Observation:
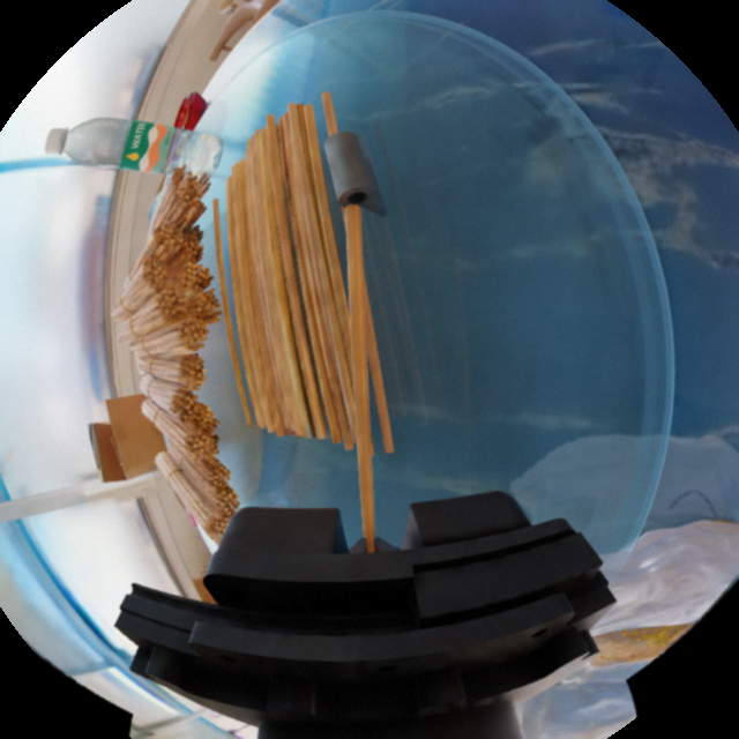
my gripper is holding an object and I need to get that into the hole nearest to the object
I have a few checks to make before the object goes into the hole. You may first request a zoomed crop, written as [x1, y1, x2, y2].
[290, 150, 410, 270]
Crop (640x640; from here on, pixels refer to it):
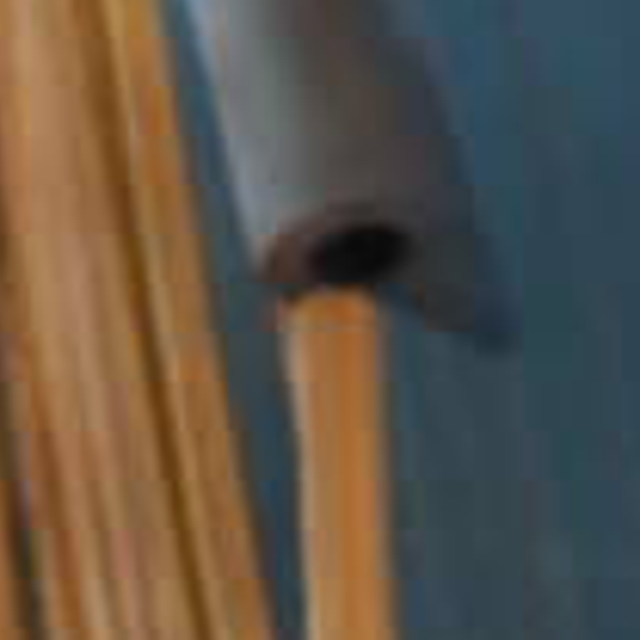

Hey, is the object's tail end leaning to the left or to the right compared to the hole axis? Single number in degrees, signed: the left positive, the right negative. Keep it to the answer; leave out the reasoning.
11

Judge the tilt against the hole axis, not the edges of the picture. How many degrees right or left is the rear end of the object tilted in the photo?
11° left.

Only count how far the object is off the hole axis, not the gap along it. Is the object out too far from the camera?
Yes

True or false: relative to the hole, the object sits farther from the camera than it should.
True

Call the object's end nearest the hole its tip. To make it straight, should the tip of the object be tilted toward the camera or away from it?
The tip should be tilted 5° away from the camera.

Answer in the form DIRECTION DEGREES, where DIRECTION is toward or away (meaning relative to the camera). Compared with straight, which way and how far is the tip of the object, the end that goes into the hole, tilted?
toward 5

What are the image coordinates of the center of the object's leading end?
[336, 305]

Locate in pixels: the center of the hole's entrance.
[358, 255]

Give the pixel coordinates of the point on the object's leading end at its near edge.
[331, 288]

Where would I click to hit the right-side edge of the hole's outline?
[411, 243]

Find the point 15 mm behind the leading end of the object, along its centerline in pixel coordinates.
[342, 456]

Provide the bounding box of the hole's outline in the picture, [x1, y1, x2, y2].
[306, 224, 410, 285]

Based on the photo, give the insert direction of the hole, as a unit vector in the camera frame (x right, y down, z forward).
[-0.23, -0.97, 0.03]

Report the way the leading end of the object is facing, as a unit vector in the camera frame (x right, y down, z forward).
[-0.05, -1.00, -0.08]

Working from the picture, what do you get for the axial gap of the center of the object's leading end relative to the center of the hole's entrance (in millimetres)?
3

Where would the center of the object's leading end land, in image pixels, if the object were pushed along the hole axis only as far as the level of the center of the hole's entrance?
[328, 275]

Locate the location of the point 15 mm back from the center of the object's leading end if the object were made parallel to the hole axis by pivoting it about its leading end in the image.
[373, 445]
